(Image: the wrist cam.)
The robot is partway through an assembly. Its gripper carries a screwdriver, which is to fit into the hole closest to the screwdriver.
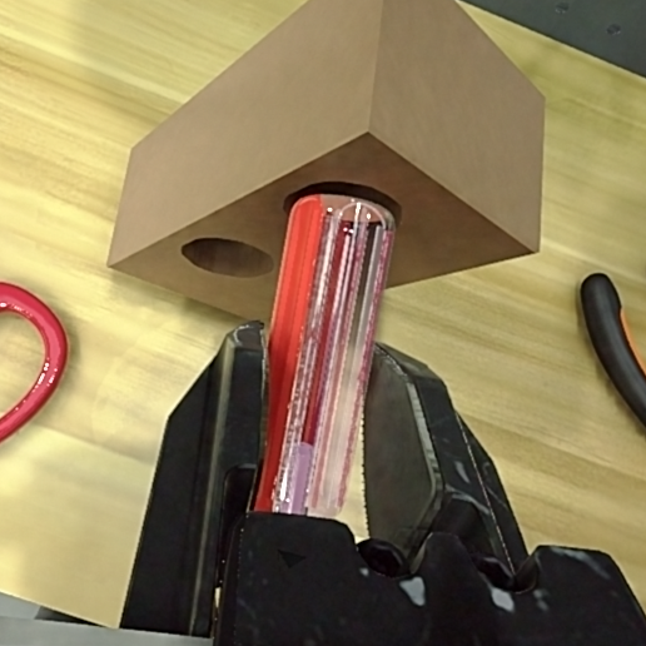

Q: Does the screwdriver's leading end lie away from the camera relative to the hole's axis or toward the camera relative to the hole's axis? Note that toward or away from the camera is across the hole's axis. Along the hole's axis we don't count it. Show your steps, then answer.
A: Leading end at (345, 206), hole at (342, 214)
Gap along the axis ≈ 2.4 mm
Pushed straight in, it lands at (346, 195)
Its miss has a component of 18.4 px toward the camera
Scale that way ≈ 2.3 px/mm
Offset = 18.4 / 2.3 = 8.0 mm
Final answer: toward
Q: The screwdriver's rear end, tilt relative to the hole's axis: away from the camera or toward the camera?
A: away
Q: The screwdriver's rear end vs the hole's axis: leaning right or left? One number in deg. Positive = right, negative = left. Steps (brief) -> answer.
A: Leading end at (345, 206)
50 mm back along its center line: (304, 440)
If it were straight, that would be at (317, 443)
The difference has a component of 13.9 px left
At about 4.98 px/mm, that's 13.9 / 4.98 = 2.8 mm
Its rear end leans asin(2.8 / 50) = 3° that way, so its leading end points right
Final answer: -3
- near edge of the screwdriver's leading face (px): (346, 192)
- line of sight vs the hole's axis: 62°
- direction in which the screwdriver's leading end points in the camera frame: [0.17, -0.98, -0.03]
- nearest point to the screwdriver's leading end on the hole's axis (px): (341, 223)
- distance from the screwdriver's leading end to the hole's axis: 8.0 mm
